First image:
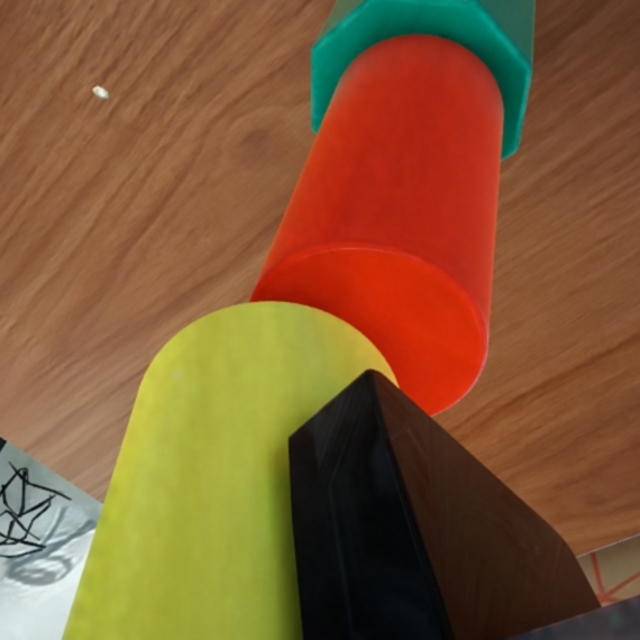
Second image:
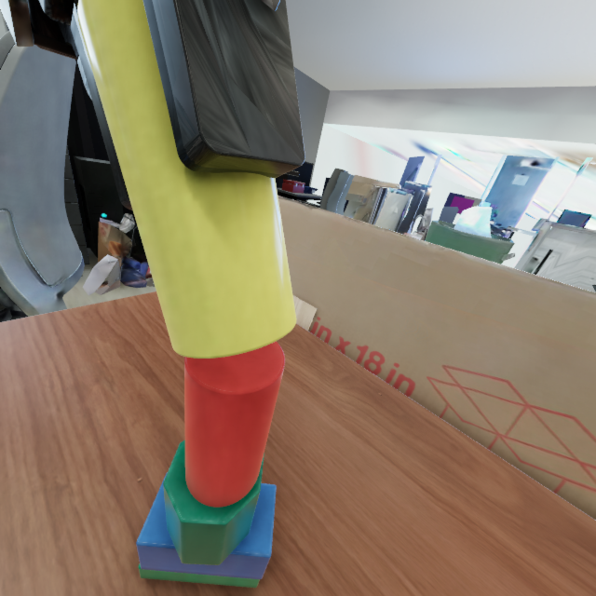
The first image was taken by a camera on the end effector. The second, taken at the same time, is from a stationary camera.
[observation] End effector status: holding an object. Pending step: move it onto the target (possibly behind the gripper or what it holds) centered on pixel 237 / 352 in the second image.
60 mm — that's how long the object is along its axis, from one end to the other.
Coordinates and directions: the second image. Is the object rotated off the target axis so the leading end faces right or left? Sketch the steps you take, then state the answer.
Leading end at (238, 330)
30 mm back along its center line: (212, 205)
If it were straight, that would be at (251, 206)
The difference has a component of 42.8 px left
At about 4.99 px/mm, that's 42.8 / 4.99 = 8.6 mm
Its back end leans asin(8.6 / 30) = 17° that way, so its leading end points right
Answer: right

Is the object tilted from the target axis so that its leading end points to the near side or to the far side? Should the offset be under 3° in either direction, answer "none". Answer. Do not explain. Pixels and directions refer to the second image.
near side

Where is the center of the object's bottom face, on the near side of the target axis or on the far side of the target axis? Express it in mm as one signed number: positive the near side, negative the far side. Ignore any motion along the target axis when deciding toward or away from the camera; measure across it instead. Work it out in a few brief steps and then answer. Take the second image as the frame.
The second image: leading end at (238, 330), target at (237, 352)
The first image: leading end at (269, 422), target at (362, 344)
Let g be the gap along the axis, d the offset away from the second image's camera, and s the offset to the right in the second image
s ≈ -0.6 mm
In the second image it looks 5.4 mm out along the axis: 0.75 g + 0.66 d = 5.4
In the first image it looks -8.1 mm across the axis (right is positive): 0.97 d + 0.24 s = -8.1
Solving: g = 14.4 mm, d = -8.2 mm
Answer: 8.2
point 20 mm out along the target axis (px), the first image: (333, 471)
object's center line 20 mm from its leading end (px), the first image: (271, 533)
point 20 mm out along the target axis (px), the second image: (244, 295)
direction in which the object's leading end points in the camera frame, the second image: [0.13, 0.96, 0.23]
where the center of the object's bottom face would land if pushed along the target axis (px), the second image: (233, 372)
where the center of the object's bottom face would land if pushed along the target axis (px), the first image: (296, 338)

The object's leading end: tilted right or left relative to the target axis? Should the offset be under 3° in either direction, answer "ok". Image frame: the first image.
left
